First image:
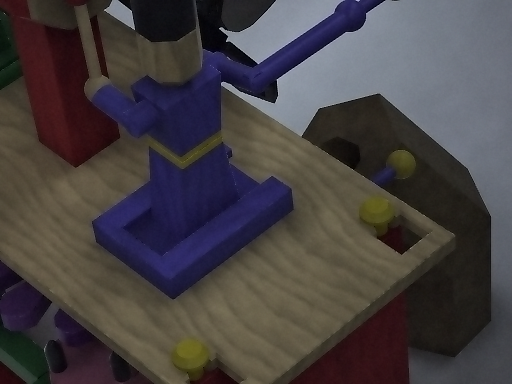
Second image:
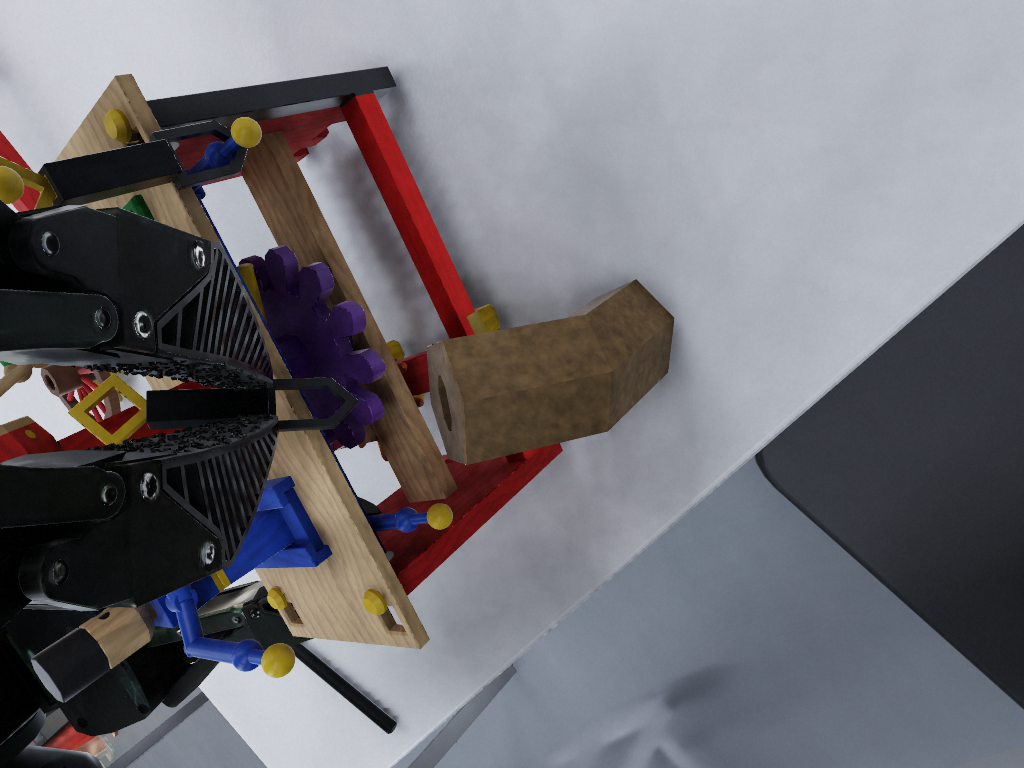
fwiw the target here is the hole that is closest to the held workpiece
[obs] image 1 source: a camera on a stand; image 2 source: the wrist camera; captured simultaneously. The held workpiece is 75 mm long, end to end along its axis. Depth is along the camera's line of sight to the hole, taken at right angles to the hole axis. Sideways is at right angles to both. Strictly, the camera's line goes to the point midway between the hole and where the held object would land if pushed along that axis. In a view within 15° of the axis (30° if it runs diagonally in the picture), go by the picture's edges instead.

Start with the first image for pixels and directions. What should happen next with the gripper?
Tilt the held workpiece's rear end 9° closer to the camera, pivoting on its leading end. Shift the held workpiece 0.0015 m down in the image and 0.0061 m closer to the camera. Then slide it straight in.

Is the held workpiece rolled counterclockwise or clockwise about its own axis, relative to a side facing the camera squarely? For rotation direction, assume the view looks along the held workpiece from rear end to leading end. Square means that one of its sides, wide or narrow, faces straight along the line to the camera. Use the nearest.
Counterclockwise

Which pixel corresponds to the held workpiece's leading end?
(276,99)

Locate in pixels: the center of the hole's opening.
(338,155)

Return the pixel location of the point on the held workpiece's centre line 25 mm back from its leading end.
(214,50)

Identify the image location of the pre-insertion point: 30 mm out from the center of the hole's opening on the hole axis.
(275,105)

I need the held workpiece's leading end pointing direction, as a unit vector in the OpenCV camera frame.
[0.69, 0.51, 0.51]

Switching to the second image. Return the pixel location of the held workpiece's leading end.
(357,402)

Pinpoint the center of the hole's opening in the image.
(444,403)

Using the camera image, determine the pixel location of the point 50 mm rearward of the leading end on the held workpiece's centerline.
(173,409)

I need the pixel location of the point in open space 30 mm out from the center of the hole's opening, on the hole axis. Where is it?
(348,423)

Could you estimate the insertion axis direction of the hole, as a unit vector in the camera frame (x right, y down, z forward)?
[0.93, -0.19, 0.31]

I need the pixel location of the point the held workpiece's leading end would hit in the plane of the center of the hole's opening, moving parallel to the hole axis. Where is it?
(442,385)

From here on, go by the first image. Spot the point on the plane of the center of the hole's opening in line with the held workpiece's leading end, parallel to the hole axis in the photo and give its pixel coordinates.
(331,143)
